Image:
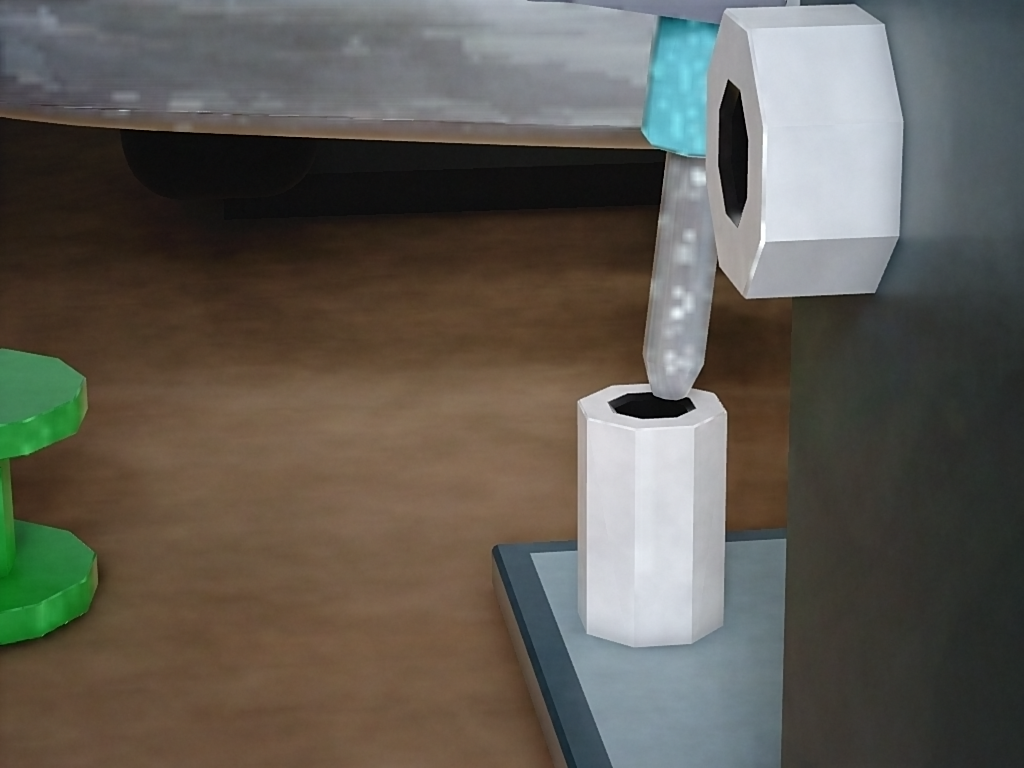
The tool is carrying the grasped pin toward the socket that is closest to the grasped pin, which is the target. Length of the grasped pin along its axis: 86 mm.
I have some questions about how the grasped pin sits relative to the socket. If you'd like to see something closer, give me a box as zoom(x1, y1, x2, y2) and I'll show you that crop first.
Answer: zoom(530, 140, 840, 450)
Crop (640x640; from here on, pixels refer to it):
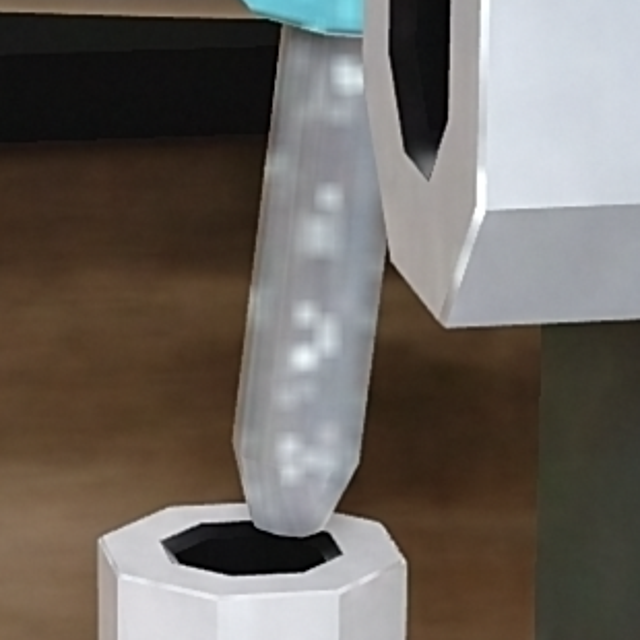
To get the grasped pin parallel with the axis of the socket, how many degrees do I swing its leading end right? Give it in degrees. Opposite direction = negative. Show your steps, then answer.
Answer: Leading end at (285, 527)
30 mm back along its center line: (333, 143)
If it were straight, that would be at (289, 141)
The difference has a component of 43.4 px right
At about 13.57 px/mm, that's 43.4 / 13.57 = 3.2 mm
Its top leans asin(3.2 / 30) = 6° that way, so its leading end points left
=> 6
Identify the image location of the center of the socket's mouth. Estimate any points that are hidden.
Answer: (251, 547)
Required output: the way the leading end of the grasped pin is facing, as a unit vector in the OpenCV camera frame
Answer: [-0.10, 0.94, 0.31]
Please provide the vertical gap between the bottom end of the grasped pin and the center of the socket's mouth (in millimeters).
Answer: 1.7
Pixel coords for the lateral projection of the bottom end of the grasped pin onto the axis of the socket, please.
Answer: (251, 526)
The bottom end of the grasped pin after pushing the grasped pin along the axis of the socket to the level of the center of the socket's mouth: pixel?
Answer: (285, 547)
